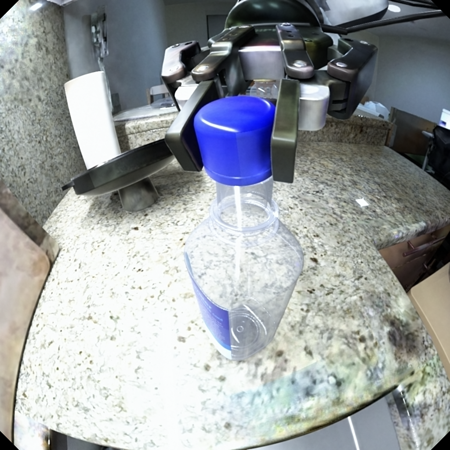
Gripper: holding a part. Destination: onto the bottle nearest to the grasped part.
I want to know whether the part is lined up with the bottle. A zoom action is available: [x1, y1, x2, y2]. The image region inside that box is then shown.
[180, 100, 310, 230]
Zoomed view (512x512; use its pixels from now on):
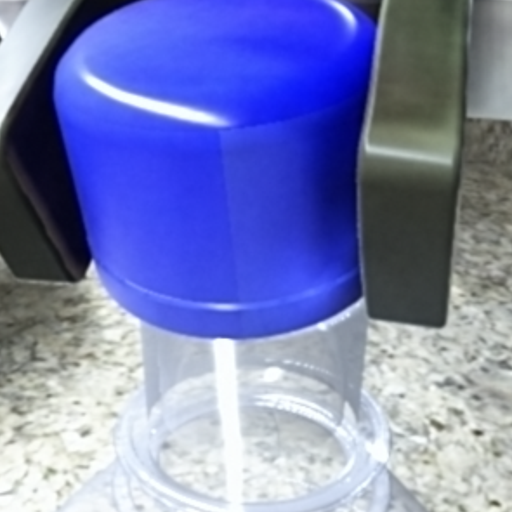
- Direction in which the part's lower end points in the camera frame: [0.14, 0.57, 0.81]
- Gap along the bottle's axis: 6.0 mm
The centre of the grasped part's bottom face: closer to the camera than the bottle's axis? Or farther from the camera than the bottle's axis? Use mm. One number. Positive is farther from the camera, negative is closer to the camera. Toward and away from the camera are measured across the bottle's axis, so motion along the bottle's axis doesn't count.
-1.5
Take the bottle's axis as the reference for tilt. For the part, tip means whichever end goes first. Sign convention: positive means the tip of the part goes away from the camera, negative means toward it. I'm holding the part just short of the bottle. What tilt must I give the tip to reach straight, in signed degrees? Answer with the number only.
-15.2
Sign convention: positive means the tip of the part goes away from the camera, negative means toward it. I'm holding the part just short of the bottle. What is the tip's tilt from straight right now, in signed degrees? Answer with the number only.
15.2
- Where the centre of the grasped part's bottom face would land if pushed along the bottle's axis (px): (242,289)
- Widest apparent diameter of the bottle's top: 234 px
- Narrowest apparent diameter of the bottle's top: 102 px
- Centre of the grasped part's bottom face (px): (242,237)
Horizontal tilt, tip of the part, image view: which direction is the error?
Right
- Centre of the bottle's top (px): (253,283)
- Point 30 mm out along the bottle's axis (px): (252,4)
